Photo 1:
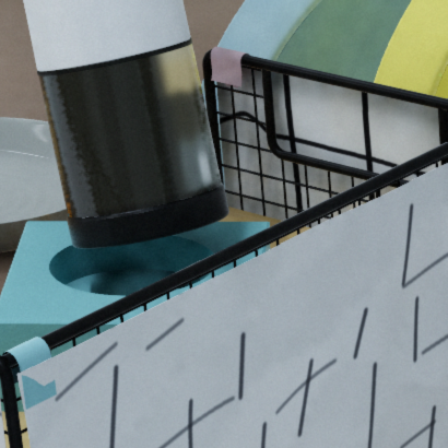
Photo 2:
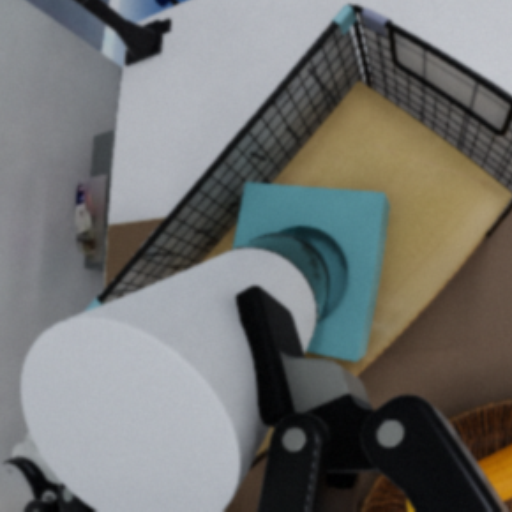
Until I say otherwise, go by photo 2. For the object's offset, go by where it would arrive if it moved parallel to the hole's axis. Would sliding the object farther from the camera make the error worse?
Yes
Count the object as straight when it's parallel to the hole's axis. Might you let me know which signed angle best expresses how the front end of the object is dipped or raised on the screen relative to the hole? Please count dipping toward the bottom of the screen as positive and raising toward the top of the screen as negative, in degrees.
-13°
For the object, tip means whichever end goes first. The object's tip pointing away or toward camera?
away
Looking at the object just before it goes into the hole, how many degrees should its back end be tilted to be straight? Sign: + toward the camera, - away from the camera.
-11°
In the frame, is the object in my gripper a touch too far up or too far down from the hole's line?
down
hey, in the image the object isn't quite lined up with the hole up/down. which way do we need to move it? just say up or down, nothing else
up
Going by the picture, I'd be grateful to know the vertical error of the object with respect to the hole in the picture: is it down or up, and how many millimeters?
Down, 6 mm
